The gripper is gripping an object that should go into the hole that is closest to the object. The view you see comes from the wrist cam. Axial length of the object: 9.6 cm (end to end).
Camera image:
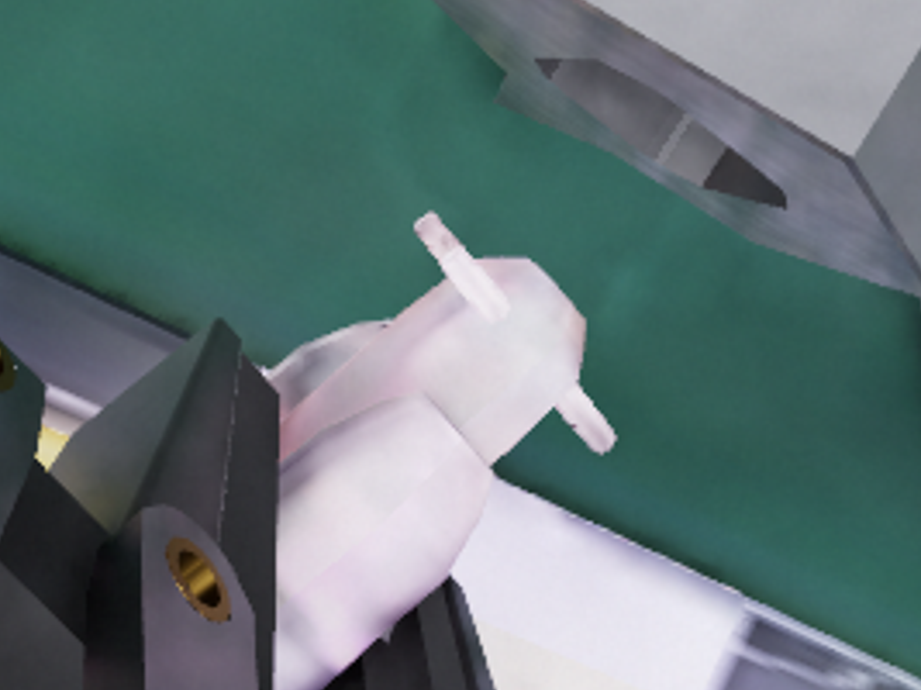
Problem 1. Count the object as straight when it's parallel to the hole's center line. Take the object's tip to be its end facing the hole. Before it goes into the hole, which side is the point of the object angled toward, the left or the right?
It's angled toward the right.
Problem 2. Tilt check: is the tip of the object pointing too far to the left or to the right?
right
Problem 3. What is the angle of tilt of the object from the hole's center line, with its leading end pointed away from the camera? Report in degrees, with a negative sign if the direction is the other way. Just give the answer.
1.4
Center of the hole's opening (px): (654, 130)
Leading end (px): (555, 288)
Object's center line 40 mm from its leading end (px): (304, 504)
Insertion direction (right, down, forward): [0.56, -0.81, 0.14]
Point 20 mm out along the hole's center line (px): (569, 260)
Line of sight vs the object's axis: 87.1°
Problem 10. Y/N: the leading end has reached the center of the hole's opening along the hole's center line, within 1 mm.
No
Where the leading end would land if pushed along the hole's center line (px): (658, 132)
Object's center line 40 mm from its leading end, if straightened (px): (371, 569)
